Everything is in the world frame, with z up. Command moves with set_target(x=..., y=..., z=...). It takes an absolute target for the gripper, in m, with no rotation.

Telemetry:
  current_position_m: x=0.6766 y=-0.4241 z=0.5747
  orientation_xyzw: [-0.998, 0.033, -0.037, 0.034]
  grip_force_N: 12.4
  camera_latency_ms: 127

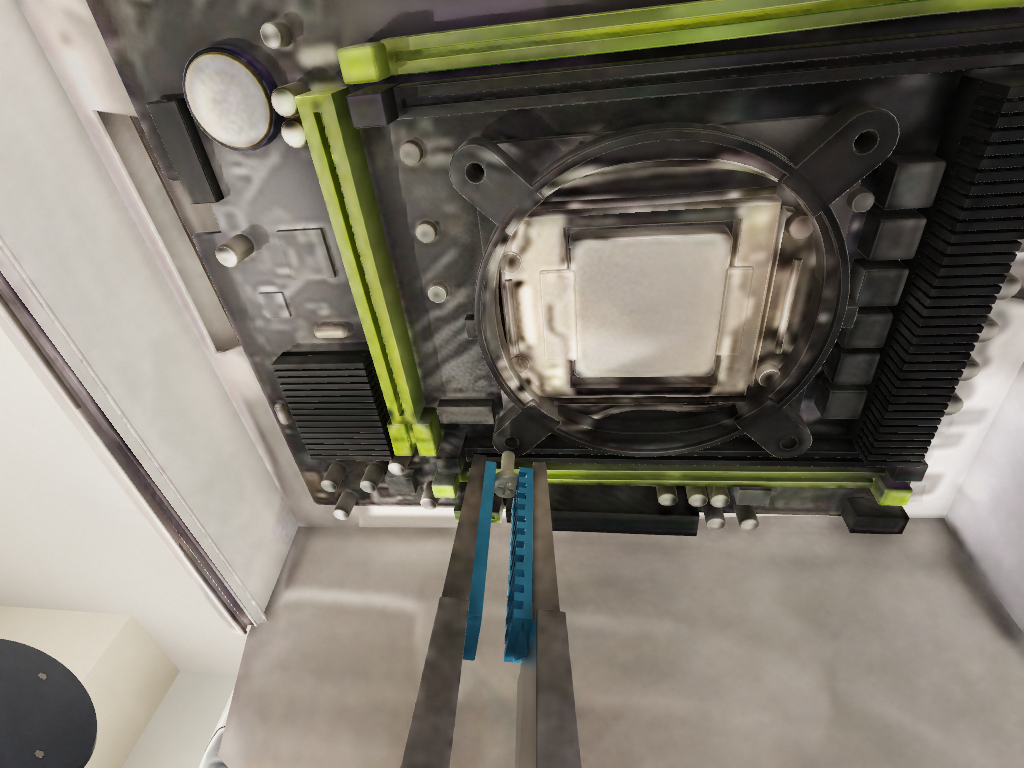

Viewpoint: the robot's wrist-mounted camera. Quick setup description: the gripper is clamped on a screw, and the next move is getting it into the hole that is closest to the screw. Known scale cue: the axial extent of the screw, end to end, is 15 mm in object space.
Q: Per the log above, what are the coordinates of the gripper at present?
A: x=0.6766 y=-0.4241 z=0.5747

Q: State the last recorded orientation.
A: [-0.998, 0.033, -0.037, 0.034]

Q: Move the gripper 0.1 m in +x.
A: set_target(x=0.7766, y=-0.4241, z=0.5747)
